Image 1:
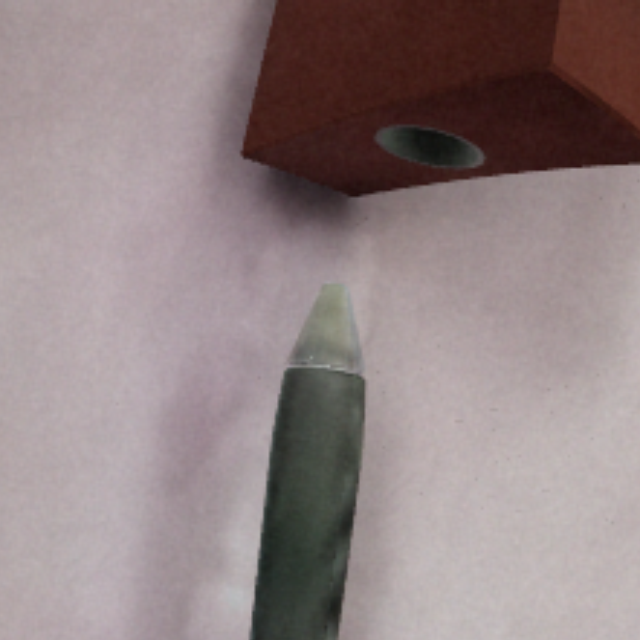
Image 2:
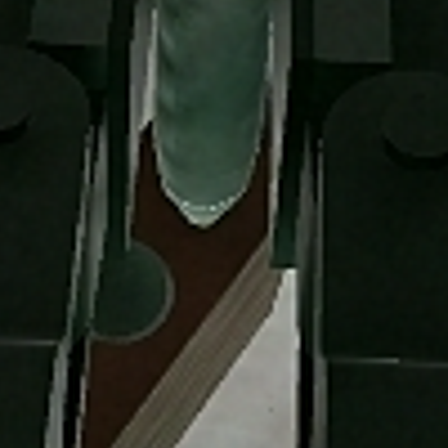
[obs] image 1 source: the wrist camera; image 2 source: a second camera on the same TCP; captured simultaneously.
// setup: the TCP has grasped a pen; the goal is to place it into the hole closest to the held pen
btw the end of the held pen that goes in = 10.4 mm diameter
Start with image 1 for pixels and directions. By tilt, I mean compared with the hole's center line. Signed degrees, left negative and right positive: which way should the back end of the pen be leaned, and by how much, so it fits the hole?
-5°
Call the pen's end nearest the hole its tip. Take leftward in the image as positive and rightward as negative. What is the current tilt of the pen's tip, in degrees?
5°
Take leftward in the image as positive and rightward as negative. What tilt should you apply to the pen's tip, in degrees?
-5°
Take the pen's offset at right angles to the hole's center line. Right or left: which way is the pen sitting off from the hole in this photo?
left
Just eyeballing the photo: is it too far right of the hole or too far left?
It's too far left.
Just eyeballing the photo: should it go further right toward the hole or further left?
It should go further right.
